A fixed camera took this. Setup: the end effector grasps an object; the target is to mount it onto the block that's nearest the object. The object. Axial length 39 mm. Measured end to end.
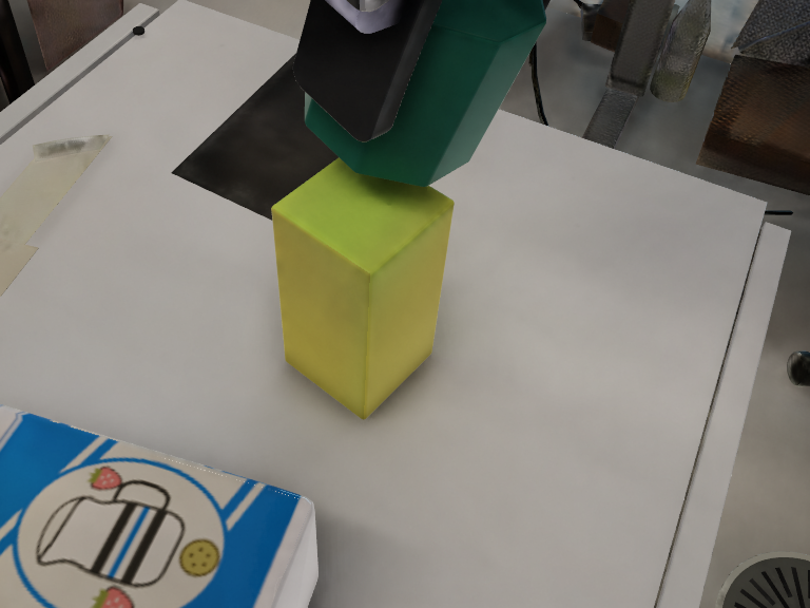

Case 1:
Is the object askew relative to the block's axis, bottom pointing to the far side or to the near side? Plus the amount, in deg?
Far side, 3°

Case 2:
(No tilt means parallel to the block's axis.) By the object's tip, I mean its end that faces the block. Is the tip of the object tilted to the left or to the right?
The tip is tilted to the left.

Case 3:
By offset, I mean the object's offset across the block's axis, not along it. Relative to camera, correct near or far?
Near

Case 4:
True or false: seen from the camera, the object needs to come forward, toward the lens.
True

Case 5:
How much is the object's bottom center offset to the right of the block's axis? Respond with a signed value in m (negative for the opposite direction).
+0.0043
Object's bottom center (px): (387, 119)
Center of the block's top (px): (364, 203)
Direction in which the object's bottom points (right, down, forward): [-0.32, 0.54, 0.78]
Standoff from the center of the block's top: 0.0109 m
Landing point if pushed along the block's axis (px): (385, 157)
